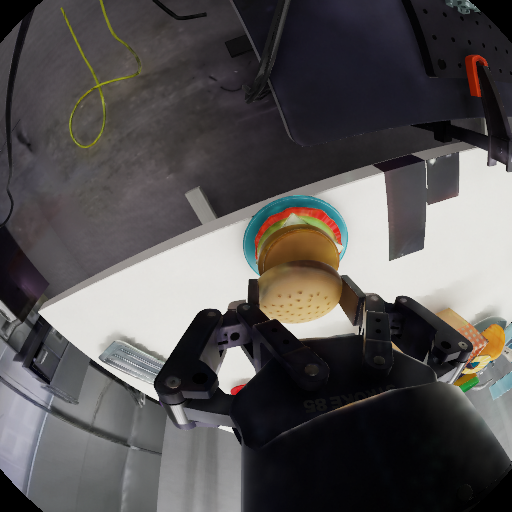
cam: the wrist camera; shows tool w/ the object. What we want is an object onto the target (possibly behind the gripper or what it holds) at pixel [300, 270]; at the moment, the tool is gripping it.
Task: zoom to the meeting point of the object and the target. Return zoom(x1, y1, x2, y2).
zoom(180, 200, 350, 370)
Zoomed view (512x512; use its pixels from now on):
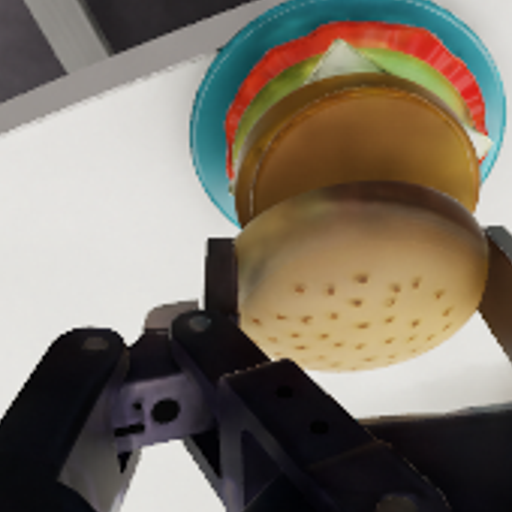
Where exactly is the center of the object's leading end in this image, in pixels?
(353, 266)
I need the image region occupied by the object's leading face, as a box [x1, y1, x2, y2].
[221, 176, 481, 332]
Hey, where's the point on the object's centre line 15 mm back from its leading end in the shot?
(361, 316)
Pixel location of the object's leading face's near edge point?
(332, 181)
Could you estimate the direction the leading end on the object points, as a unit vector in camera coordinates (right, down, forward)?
[-0.02, -0.73, 0.69]
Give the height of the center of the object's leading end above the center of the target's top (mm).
12 mm
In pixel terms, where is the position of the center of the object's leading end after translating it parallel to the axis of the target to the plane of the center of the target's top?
(347, 235)
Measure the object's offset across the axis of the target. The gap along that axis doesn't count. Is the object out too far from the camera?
Yes
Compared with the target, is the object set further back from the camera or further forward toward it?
Further back
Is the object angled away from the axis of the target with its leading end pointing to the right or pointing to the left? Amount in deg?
right, 1.9°
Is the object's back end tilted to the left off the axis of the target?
yes
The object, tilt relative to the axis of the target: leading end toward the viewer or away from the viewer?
toward
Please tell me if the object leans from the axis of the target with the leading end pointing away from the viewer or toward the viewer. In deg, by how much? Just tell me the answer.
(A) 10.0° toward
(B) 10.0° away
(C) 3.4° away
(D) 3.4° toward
A
